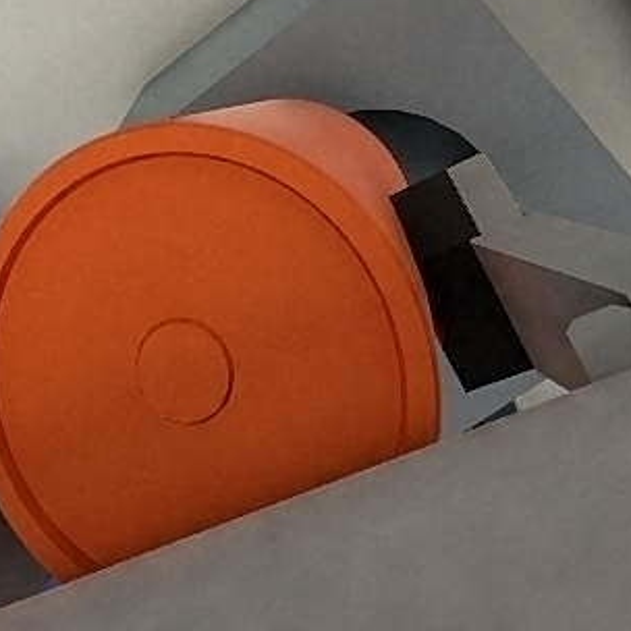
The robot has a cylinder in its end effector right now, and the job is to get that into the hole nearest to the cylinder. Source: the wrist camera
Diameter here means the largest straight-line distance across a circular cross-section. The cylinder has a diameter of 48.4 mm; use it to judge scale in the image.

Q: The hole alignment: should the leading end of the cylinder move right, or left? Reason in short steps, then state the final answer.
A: Leading end at (289, 222), hole at (380, 230)
Gap along the axis ≈ 9.7 mm
Pushed straight in, it lands at (289, 201)
Its miss has a component of 86.6 px left
Scale that way ≈ 4.84 px/mm
Offset = 86.6 / 4.84 = 17.9 mm
=> right

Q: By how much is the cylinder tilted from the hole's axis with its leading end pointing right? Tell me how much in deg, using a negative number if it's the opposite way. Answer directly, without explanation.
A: 5

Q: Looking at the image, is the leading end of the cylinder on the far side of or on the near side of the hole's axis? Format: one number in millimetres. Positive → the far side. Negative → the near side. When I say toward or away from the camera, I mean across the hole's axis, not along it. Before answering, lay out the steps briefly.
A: Leading end at (289, 222), hole at (380, 230)
Gap along the axis ≈ 9.7 mm
Pushed straight in, it lands at (289, 201)
Its miss has a component of 37.0 px to the near side
Scale that way ≈ 4.55 px/mm
Offset = 37.0 / 4.55 = 8.1 mm
=> -8.1

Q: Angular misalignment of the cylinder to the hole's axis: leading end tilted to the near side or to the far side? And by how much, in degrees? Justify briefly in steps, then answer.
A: Leading end at (289, 222)
50 mm back along its center line: (246, 282)
If it were straight, that would be at (291, 383)
The difference has a component of 94.0 px to the near side
At about 6.72 px/mm, that's 94.0 / 6.72 = 14.0 mm
Its tail end leans asin(14.0 / 50) = 16° that way, so its leading end points to the far side
=> far side, 16°

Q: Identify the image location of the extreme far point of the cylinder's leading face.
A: (302, 350)

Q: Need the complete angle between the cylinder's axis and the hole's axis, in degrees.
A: 17°
